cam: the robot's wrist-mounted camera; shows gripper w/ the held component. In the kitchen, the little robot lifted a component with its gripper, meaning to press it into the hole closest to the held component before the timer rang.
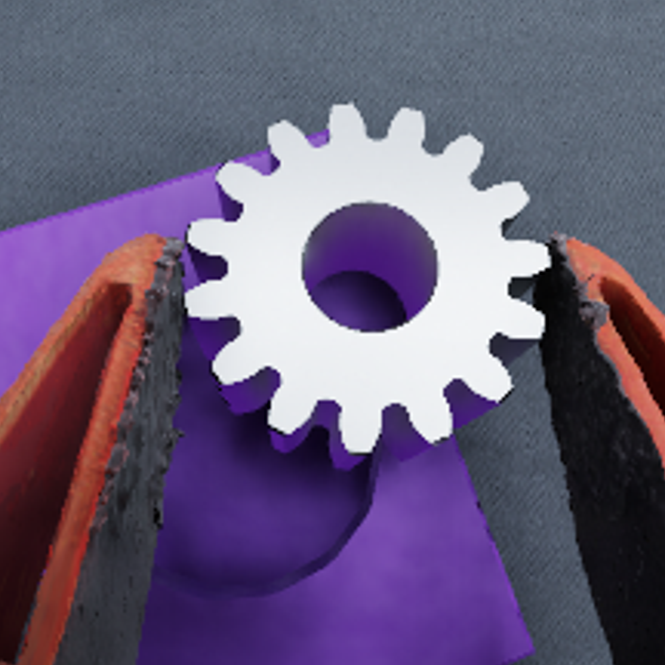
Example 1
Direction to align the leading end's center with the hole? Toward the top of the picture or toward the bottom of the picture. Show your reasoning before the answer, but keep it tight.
Leading end at (353, 320), hole at (222, 450)
Gap along the axis ≈ 5.9 mm
Pushed straight in, it lands at (350, 325)
Its miss has a component of 124.8 px toward the top of the picture
Scale that way ≈ 6.69 px/mm
Offset = 124.8 / 6.69 = 18.7 mm
=> Down

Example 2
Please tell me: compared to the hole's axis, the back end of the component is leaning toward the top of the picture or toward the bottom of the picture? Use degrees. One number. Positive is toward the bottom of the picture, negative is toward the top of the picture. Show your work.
Leading end at (353, 320)
20 mm back along its center line: (366, 280)
If it were straight, that would be at (365, 299)
The difference has a component of 19.6 px toward the top of the picture
At about 8.32 px/mm, that's 19.6 / 8.32 = 2.4 mm
Its back end leans asin(2.4 / 20) = 7° that way, so its leading end points toward the bottom of the picture
=> -7

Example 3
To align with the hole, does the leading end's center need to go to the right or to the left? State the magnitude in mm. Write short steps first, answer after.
Leading end at (353, 320), hole at (222, 450)
Gap along the axis ≈ 5.9 mm
Pushed straight in, it lands at (350, 325)
Its miss has a component of 128.7 px to the right
Scale that way ≈ 6.87 px/mm
Offset = 128.7 / 6.87 = 18.7 mm
=> Left, 18.7 mm
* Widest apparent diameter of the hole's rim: 311 px
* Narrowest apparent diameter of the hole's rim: 299 px
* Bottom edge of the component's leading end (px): (357, 469)
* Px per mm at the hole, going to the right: 6.9
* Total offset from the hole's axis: 26.4 mm
